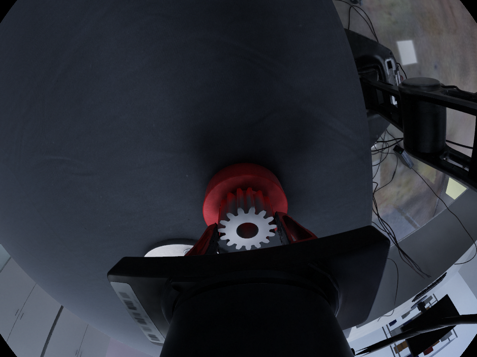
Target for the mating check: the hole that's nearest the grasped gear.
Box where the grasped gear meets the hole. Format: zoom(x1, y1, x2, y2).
zoom(200, 160, 300, 260)
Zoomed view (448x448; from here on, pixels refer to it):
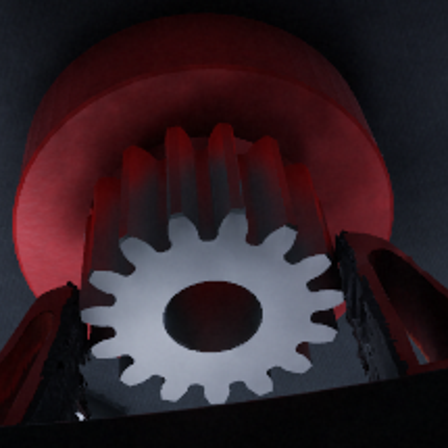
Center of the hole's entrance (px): [205, 238]
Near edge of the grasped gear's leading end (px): [193, 122]
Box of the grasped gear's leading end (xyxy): [89, 122, 320, 308]
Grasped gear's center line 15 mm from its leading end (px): [209, 275]
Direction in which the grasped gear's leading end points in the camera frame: [-0.02, -0.47, 0.88]
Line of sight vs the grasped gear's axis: 37°
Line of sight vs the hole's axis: 38°
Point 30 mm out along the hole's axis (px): [218, 351]
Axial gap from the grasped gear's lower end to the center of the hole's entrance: 3 mm
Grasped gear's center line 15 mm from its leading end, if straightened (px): [210, 275]
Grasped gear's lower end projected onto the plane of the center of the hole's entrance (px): [203, 212]
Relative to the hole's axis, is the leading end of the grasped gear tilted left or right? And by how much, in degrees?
1° right
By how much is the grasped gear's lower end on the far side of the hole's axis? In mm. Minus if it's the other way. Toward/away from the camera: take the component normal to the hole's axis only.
-6
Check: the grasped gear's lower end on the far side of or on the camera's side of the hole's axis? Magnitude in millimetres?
6 mm to the camera's side
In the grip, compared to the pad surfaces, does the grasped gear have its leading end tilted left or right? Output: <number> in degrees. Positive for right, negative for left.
0
